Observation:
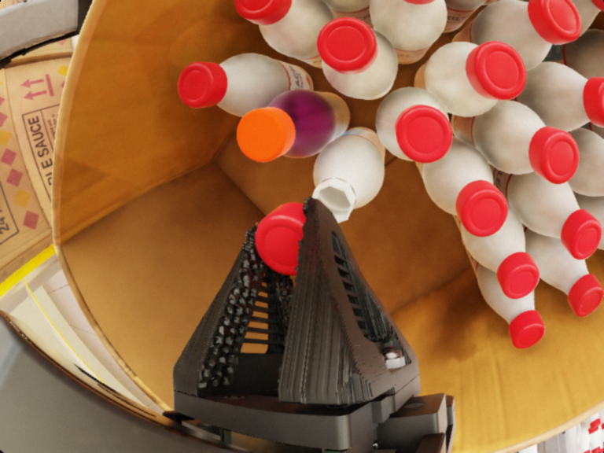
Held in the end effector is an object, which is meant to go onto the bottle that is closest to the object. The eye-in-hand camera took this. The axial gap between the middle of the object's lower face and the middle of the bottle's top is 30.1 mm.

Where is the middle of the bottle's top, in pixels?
[331, 204]

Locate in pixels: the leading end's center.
[296, 233]

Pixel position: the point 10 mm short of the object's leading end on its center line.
[288, 243]

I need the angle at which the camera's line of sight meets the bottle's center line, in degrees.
26°

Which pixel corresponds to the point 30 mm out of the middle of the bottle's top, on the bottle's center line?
[316, 230]

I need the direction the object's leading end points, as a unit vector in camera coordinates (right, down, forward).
[0.34, -0.37, 0.86]

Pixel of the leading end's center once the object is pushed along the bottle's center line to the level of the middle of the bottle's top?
[314, 207]

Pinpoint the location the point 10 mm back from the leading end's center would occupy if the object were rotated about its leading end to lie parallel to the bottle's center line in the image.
[289, 244]

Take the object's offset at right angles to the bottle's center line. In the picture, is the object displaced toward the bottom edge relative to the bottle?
Yes

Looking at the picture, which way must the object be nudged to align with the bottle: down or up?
Up

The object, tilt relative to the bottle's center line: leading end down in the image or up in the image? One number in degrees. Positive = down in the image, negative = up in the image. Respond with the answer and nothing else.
+4

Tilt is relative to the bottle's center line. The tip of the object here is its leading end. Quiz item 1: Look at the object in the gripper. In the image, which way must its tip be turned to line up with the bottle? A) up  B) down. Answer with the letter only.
A

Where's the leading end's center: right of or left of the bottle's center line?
Left

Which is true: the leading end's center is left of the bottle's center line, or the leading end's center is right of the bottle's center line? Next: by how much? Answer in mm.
Left, 9 mm

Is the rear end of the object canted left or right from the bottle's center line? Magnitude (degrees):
Left, 2°

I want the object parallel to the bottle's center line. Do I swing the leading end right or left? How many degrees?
Left, 2°
